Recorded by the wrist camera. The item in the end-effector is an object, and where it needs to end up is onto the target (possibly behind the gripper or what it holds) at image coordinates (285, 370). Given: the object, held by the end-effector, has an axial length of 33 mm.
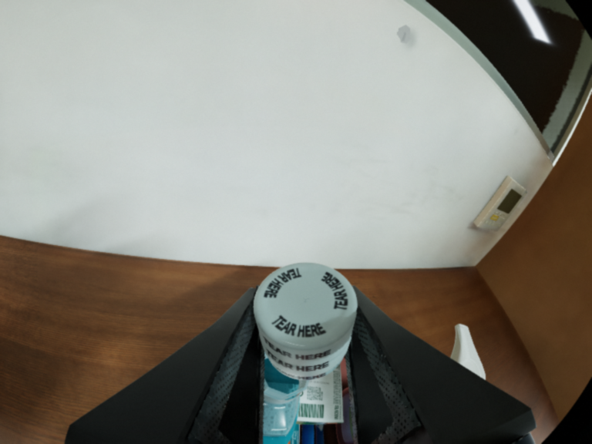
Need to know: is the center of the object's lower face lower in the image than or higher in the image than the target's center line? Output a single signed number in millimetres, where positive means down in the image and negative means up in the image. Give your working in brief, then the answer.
Leading end at (305, 343), target at (285, 370)
Gap along the axis ≈ 24.7 mm
Pushed straight on, it lands at (286, 362)
Its miss has a component of 8.0 px up in the image
Scale that way ≈ 1.93 px/mm
Offset = 8.0 / 1.93 = 4.1 mm
Answer: -4.1
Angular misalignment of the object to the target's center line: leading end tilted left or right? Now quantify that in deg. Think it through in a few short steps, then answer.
Leading end at (305, 343)
30 mm back along its center line: (305, 303)
If it were straight, that would be at (341, 305)
The difference has a component of 34.0 px left
At about 3.04 px/mm, that's 34.0 / 3.04 = 11.2 mm
Its back end leans asin(11.2 / 30) = 22° that way, so its leading end points right
Answer: right, 22°
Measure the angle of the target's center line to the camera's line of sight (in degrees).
25°
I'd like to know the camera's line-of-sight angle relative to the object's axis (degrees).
23°
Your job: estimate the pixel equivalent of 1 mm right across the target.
2.1
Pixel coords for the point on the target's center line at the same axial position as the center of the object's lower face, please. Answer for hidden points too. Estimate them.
(305, 352)
